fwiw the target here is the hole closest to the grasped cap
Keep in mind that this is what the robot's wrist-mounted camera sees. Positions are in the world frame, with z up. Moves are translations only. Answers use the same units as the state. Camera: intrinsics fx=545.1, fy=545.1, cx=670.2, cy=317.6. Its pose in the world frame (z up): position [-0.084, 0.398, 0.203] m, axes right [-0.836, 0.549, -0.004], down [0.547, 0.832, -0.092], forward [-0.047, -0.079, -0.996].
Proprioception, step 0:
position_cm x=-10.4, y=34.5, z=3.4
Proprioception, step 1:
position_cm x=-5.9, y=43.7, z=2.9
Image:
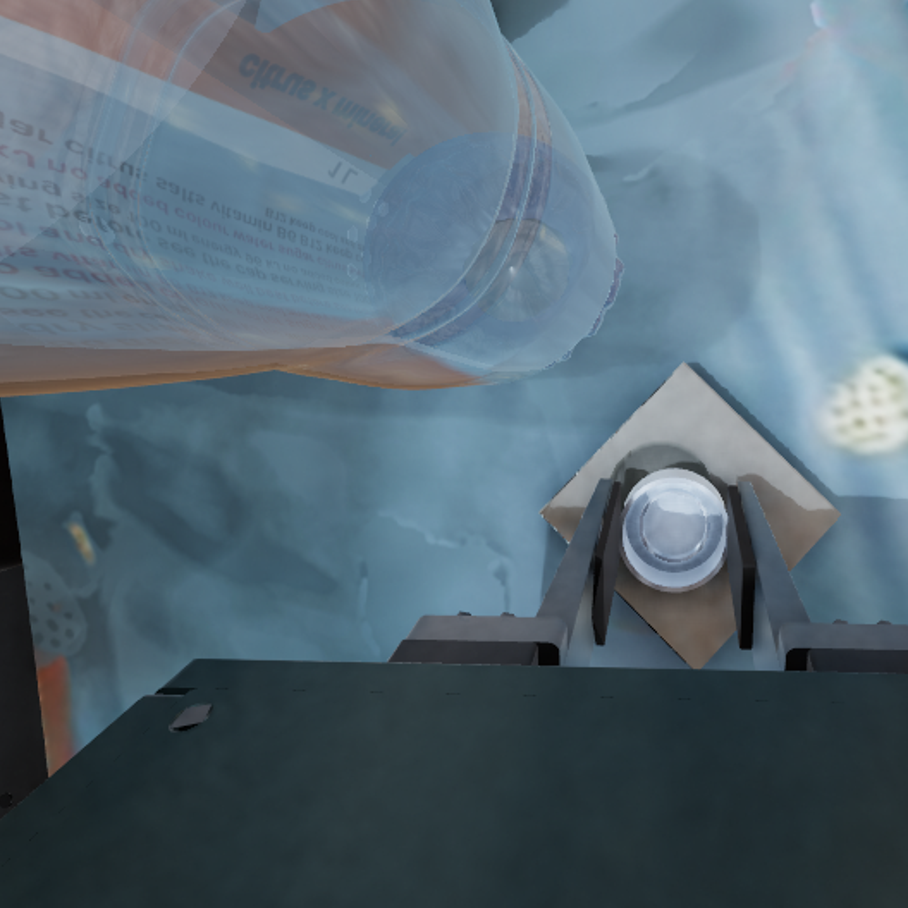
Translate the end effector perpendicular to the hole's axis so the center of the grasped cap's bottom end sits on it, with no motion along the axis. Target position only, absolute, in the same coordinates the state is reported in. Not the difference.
x=-5.9, y=42.9, z=2.9
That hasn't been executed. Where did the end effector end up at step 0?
x=-10.4, y=34.5, z=3.4
